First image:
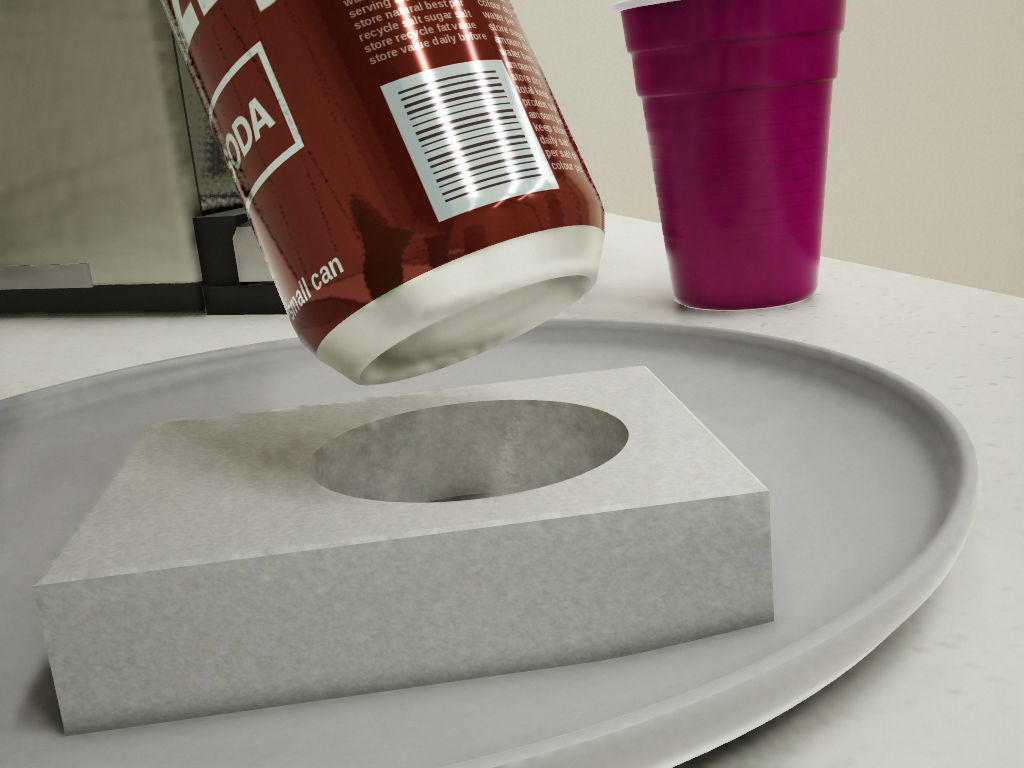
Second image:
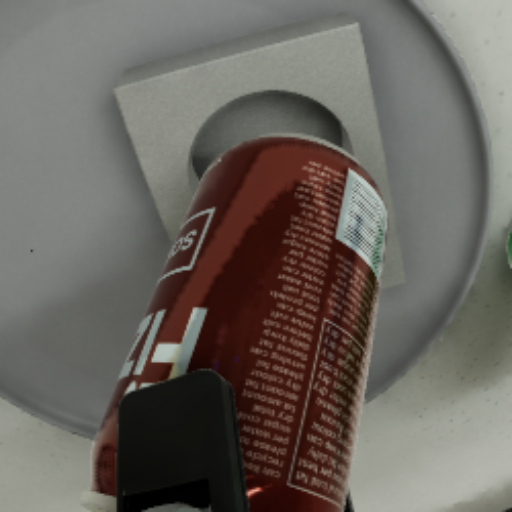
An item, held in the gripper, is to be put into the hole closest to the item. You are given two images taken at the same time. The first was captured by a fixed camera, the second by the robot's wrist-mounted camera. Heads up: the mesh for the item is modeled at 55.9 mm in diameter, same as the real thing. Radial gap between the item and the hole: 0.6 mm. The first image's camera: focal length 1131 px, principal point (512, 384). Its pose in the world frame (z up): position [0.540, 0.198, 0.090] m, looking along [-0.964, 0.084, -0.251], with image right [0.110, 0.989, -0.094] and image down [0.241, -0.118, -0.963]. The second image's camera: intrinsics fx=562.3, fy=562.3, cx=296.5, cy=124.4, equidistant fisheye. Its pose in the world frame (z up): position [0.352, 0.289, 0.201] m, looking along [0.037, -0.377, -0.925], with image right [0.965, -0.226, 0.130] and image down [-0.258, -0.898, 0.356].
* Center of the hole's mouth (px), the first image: (468, 444)
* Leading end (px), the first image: (476, 332)
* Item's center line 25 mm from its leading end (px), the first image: (419, 199)
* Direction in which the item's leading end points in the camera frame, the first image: [0.39, 0.91, -0.13]
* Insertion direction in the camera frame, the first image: [0.09, 0.96, 0.25]
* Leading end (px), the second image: (299, 186)
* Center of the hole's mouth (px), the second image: (271, 170)
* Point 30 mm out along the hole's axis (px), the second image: (281, 215)
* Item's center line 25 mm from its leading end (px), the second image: (281, 253)
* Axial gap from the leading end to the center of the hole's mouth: 21.8 mm
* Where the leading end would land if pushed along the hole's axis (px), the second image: (290, 157)
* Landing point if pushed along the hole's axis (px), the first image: (489, 454)
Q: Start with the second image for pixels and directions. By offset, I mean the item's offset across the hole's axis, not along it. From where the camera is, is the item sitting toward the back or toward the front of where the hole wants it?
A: front
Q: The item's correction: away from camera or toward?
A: Away from the camera.
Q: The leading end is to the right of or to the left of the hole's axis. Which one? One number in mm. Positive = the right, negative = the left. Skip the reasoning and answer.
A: 7.4
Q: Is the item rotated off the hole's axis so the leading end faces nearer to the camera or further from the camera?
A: Nearer
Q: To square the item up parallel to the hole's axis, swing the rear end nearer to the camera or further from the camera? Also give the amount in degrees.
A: 18 degrees nearer
